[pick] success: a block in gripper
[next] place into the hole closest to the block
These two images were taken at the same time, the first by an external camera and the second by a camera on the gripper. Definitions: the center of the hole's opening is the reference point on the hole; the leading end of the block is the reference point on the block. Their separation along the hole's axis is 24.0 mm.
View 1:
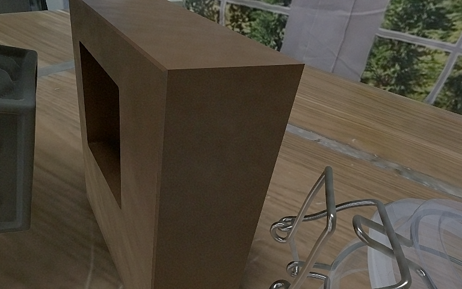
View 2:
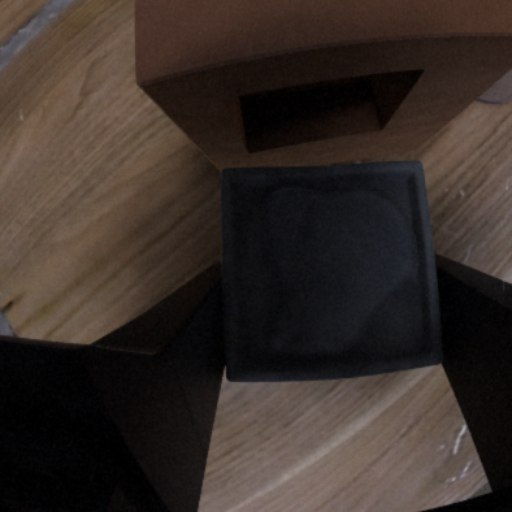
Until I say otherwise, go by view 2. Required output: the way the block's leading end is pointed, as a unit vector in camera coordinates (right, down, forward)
[-0.05, -0.97, 0.25]
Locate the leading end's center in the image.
(317, 192)
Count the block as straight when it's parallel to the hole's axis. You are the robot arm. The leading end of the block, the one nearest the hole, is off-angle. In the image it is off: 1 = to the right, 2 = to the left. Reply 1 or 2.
1
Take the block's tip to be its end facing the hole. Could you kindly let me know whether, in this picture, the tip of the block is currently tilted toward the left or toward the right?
The tip is tilted toward the right.
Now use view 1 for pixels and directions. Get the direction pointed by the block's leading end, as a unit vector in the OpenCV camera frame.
[0.84, 0.03, 0.54]
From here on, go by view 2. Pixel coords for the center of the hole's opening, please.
(321, 117)
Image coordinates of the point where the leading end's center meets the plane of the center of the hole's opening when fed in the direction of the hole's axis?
(303, 124)
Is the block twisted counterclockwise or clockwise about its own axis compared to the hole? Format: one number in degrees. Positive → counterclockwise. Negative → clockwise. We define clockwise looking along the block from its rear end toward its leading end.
-1.4
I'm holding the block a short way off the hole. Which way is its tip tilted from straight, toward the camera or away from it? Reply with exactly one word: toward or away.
away
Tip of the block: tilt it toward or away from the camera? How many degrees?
Toward, 10.3°
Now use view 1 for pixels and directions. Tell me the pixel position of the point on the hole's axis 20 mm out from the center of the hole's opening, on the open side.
(46, 129)
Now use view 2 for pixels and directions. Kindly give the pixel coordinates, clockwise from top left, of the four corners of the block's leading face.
(220, 165), (422, 157), (379, 210), (245, 217)
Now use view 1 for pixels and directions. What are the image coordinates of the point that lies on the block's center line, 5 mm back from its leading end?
(20, 134)
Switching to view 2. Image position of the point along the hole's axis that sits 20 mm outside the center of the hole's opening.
(333, 174)
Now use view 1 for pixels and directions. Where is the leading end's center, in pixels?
(35, 135)
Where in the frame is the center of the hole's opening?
(99, 122)
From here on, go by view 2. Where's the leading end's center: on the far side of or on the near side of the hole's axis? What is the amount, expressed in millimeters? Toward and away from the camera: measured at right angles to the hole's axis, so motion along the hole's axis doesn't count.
far side, 4.5 mm
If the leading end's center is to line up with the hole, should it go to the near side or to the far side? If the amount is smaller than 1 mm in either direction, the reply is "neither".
near side
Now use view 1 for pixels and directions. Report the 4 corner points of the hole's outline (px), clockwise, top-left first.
(78, 39), (119, 87), (121, 211), (87, 144)
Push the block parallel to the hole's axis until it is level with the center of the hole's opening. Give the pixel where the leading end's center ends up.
(96, 127)
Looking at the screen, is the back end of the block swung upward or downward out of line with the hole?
upward
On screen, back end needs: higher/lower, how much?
Lower, 12.0°
